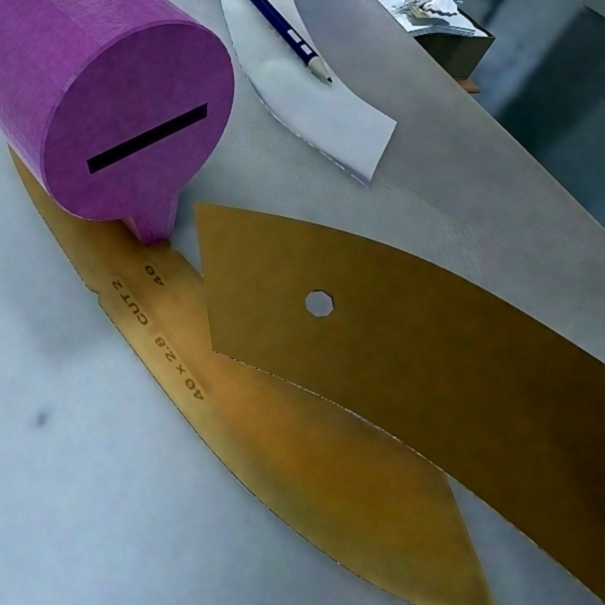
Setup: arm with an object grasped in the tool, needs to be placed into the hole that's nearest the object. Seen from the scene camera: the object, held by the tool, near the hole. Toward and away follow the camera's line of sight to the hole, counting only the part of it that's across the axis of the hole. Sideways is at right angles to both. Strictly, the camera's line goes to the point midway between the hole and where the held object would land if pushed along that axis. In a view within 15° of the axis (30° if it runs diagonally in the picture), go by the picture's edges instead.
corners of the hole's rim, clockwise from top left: [86, 160], [207, 102], [206, 116], [90, 174]
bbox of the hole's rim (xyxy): [86, 102, 207, 174]
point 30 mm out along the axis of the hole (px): [239, 219]
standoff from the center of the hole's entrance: 22 mm
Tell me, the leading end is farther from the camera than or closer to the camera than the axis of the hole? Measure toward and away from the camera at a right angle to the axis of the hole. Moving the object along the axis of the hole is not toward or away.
closer
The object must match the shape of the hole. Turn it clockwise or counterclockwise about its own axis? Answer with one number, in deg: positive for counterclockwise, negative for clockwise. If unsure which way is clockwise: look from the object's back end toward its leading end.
-11
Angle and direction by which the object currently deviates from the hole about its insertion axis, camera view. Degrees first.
11° counterclockwise
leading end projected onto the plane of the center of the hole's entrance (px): [130, 139]
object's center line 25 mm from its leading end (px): [284, 292]
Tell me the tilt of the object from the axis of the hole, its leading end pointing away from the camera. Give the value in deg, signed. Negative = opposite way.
-1
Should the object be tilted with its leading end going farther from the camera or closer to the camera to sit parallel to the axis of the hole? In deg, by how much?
1 deg farther
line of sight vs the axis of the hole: 51 deg
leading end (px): [193, 202]
